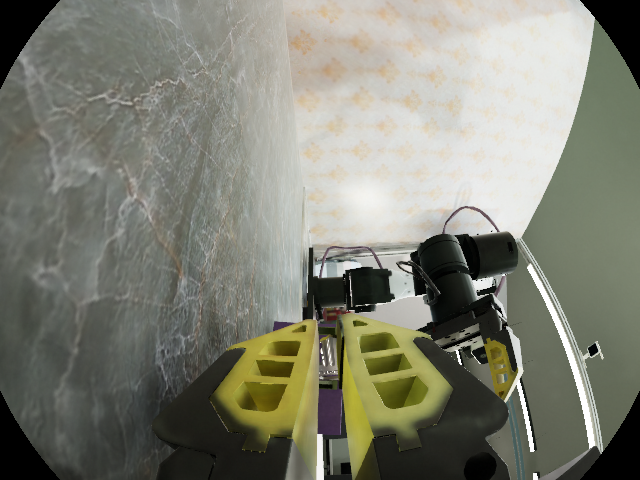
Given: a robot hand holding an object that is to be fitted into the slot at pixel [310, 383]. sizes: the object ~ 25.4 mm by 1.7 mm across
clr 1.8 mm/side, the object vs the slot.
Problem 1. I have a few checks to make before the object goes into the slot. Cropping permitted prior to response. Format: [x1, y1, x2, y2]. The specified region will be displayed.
[290, 290, 450, 450]
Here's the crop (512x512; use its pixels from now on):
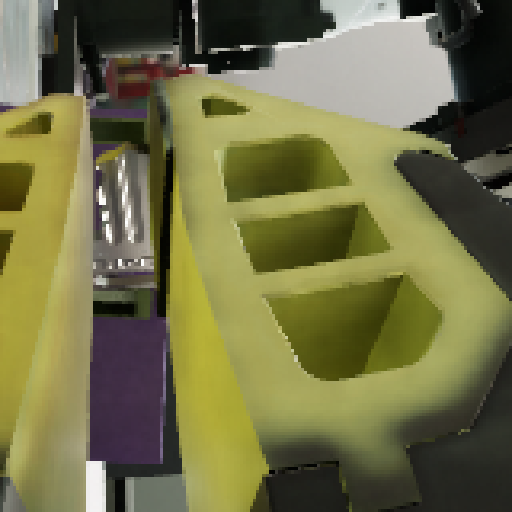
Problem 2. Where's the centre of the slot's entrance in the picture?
(66, 300)
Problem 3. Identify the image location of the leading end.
(138, 284)
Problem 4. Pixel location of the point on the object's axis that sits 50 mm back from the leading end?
(125, 151)
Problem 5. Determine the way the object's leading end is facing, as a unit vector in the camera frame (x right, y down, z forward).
[0.08, 0.79, 0.61]
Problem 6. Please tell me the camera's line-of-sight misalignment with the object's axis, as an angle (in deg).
20 degrees
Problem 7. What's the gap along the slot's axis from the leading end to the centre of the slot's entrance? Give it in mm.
Hard to tell when looking along the axis: about 11 to 29 mm. A side view would settle it.
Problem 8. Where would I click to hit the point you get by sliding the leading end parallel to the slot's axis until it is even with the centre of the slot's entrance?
(139, 301)
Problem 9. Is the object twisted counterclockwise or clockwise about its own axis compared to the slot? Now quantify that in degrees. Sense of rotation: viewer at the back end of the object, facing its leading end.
Counterclockwise, 6 degrees
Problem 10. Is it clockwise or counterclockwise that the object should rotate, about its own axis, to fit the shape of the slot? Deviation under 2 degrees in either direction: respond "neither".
Clockwise
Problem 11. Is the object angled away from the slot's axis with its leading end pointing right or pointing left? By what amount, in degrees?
Right, 1 degree
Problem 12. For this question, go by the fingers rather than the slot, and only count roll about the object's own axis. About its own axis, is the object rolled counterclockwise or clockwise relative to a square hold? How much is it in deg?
Counterclockwise, 1 degree
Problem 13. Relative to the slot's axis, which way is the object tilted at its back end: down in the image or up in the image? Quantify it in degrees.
Up, 11 degrees
